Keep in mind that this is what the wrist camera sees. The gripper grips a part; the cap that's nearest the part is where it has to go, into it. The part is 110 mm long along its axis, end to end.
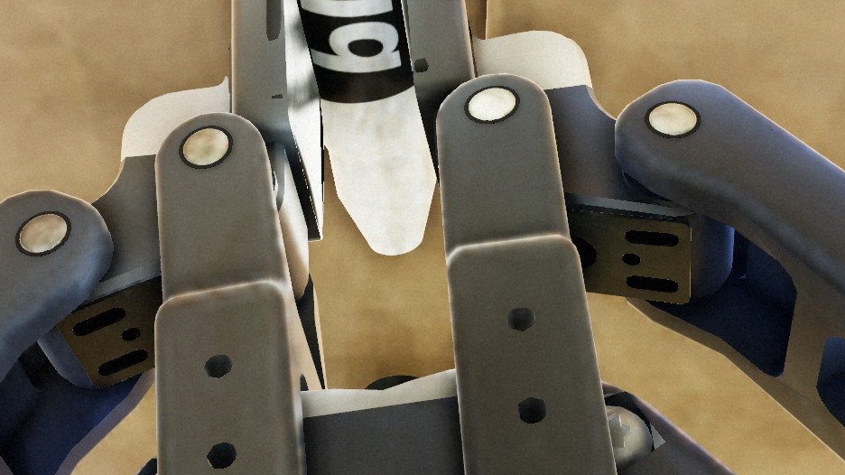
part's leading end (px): (396, 238)
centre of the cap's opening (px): (403, 405)
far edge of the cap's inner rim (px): (404, 376)
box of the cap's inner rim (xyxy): [358, 376, 447, 436]
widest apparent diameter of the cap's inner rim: 89 px
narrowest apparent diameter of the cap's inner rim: 60 px
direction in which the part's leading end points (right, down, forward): [0.15, 0.79, 0.59]
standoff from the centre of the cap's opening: 35.1 mm
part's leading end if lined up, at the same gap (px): (413, 229)
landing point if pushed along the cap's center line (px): (387, 415)
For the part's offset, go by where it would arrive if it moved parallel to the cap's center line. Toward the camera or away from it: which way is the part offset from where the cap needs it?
Toward
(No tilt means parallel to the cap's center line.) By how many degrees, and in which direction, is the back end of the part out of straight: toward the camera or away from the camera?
2°, toward the camera
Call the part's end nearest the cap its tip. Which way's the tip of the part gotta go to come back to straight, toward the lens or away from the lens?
Toward
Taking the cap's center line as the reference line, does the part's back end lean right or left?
left
